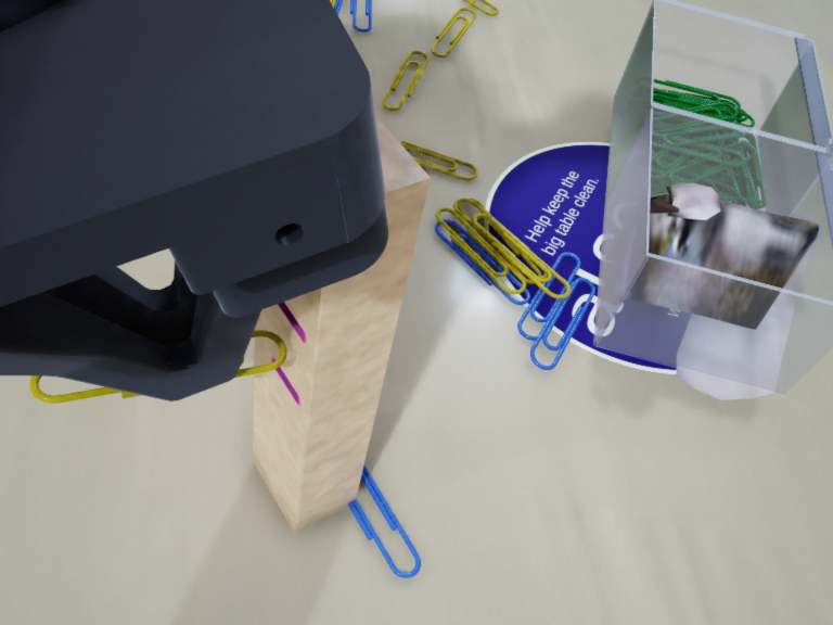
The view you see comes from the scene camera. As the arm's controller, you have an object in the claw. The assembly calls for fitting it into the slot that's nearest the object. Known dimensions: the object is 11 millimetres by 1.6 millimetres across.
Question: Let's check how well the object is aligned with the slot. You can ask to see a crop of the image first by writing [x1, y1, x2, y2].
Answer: [220, 260, 390, 430]
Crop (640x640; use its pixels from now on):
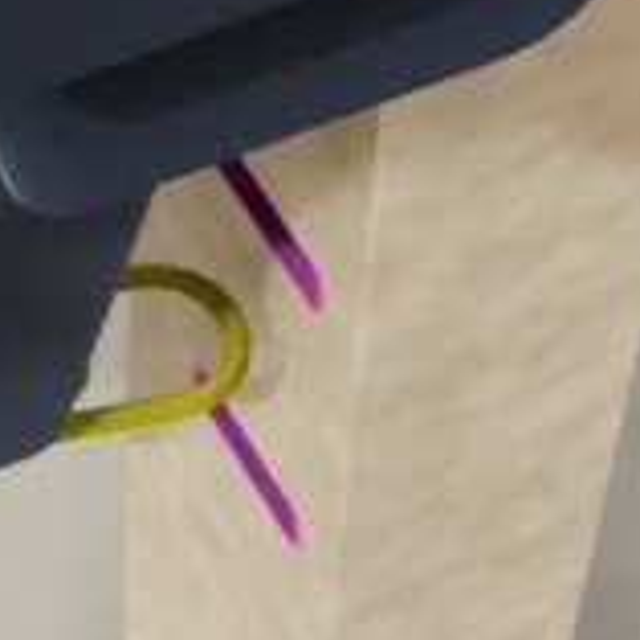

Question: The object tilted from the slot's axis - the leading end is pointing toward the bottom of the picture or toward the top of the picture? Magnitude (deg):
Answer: Down, 12°

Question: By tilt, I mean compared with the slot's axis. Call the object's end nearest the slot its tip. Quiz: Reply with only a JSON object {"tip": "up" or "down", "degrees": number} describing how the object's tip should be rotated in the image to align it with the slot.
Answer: {"tip": "up", "degrees": 12}

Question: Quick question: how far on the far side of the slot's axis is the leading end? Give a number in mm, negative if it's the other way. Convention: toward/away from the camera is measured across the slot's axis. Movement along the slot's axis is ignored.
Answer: 4.3

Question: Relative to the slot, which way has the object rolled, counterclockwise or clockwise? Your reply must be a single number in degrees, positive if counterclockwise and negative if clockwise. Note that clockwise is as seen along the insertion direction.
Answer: 0

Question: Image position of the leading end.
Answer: (246, 324)

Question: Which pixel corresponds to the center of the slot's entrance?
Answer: (261, 211)

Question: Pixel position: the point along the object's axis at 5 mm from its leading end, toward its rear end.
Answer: (162, 339)

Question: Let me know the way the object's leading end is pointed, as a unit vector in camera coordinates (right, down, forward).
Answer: [0.88, -0.15, 0.45]

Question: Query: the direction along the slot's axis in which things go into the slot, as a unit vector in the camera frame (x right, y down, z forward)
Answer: [0.82, -0.35, 0.45]

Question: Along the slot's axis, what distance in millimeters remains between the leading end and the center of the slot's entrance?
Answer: 1.9 mm

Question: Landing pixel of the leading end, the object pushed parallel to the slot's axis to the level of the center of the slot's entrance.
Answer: (276, 312)

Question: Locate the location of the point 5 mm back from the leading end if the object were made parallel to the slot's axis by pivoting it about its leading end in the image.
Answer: (167, 357)
